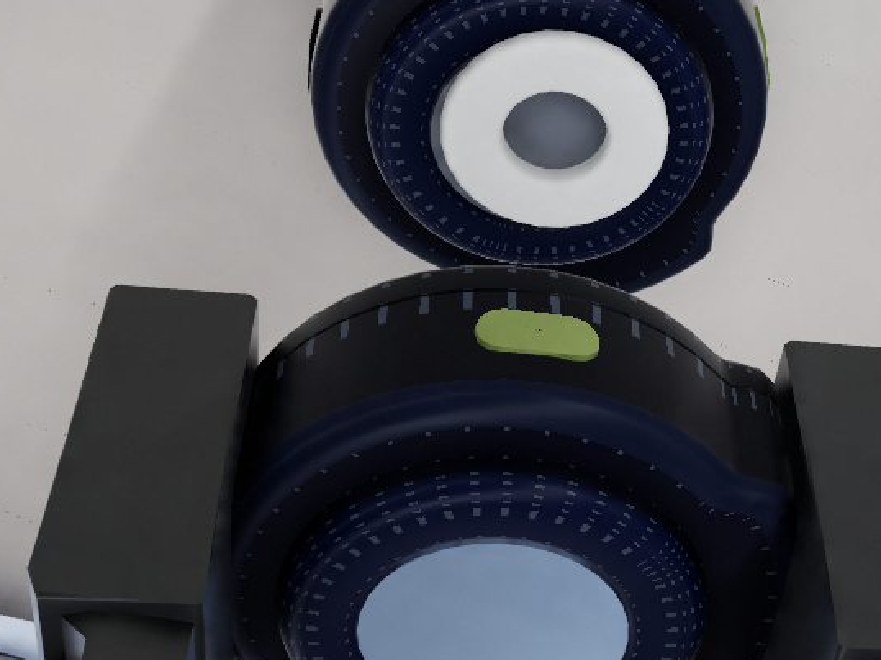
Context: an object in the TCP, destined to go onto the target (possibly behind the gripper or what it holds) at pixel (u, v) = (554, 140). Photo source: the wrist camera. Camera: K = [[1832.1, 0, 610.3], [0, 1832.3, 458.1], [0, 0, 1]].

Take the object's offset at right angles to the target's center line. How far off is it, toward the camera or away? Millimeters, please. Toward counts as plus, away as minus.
-6.1 mm

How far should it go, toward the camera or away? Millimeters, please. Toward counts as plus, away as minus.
+6.1 mm

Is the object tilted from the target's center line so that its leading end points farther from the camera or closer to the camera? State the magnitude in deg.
0°

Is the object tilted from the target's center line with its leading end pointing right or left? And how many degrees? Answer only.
1° left

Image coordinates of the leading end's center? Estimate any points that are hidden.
(511, 468)

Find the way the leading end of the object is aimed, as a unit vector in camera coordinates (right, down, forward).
[-0.04, -0.70, 0.71]

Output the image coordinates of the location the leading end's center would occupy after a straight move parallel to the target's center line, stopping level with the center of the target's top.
(517, 218)

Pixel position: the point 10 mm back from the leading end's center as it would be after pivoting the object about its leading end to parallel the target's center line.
(508, 605)
